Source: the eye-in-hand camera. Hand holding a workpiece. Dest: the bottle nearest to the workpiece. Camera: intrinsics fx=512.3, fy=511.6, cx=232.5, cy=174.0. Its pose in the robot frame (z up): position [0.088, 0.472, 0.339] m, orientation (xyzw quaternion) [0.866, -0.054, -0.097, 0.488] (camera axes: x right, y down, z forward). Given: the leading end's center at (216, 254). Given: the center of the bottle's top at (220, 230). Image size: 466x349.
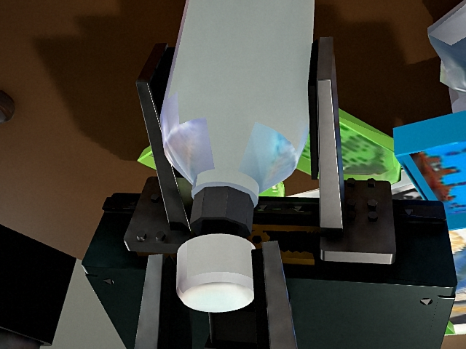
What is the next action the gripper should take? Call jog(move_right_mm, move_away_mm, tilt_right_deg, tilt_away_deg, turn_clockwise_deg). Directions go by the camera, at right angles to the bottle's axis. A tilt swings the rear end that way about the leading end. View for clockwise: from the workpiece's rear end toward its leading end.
jog(0.0, -4.8, -8, 8, 0)
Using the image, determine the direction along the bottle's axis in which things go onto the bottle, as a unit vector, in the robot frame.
[0.00, 0.00, -1.00]
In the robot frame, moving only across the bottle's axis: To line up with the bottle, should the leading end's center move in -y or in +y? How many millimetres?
5 mm +y
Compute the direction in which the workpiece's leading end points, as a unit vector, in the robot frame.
[-0.18, -0.09, -0.98]
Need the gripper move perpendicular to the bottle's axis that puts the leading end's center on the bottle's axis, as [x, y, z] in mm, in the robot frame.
[1.3, 4.6, 0.0]
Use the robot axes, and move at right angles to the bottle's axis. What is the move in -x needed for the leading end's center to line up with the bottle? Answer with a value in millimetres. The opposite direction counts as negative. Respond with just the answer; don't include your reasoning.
-1
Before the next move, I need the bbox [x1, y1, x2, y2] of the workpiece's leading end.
[177, 233, 256, 272]
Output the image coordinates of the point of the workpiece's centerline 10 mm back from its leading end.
(217, 287)
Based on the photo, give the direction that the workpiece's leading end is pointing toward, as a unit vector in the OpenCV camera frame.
[-0.04, -0.79, 0.61]
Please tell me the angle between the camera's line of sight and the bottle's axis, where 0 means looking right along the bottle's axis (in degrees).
66
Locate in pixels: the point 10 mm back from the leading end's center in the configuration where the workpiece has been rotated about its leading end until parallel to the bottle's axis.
(212, 288)
